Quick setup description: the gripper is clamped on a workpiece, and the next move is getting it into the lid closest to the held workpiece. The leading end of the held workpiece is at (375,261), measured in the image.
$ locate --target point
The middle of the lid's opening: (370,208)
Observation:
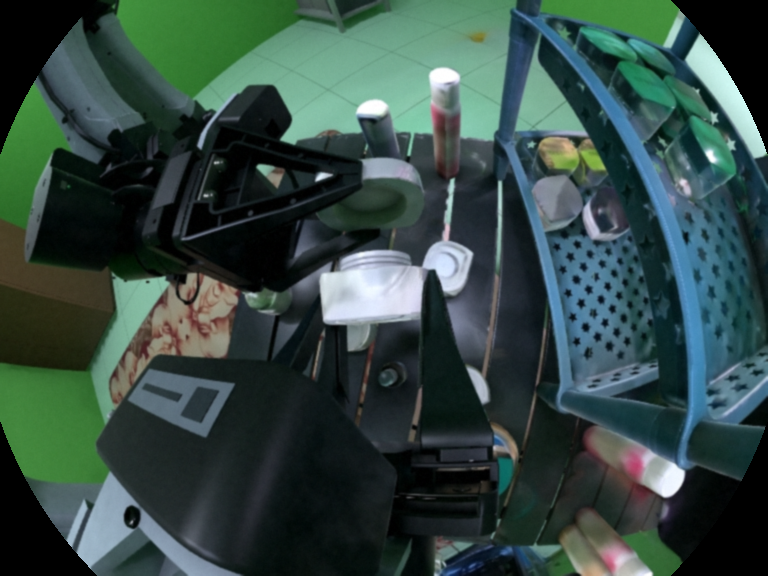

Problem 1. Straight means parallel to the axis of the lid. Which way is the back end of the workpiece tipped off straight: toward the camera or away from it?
The back end is tipped away from the camera.
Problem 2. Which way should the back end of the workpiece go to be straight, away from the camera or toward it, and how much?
Toward the camera, 5 degrees.
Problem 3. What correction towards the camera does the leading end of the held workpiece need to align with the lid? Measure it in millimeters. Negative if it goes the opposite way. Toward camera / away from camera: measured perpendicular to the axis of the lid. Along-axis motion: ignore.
11.3
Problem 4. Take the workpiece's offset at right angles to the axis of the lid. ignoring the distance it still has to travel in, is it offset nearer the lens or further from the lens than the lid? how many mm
further from the lens, 11.3 mm
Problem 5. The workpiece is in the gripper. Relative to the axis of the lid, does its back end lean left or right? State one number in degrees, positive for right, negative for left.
0
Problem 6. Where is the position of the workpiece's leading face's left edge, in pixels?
(340,264)
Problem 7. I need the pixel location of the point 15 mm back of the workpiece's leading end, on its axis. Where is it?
(377,290)
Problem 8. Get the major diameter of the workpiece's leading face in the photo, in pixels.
70
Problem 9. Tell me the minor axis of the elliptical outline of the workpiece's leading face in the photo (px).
19
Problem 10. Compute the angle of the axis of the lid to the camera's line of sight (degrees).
58
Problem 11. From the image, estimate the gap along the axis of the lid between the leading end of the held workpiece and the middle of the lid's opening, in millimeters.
24.5
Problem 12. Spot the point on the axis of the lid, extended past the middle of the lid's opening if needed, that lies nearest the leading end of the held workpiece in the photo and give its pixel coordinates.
(374,252)
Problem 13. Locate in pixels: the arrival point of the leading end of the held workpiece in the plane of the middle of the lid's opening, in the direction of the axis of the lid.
(371,219)
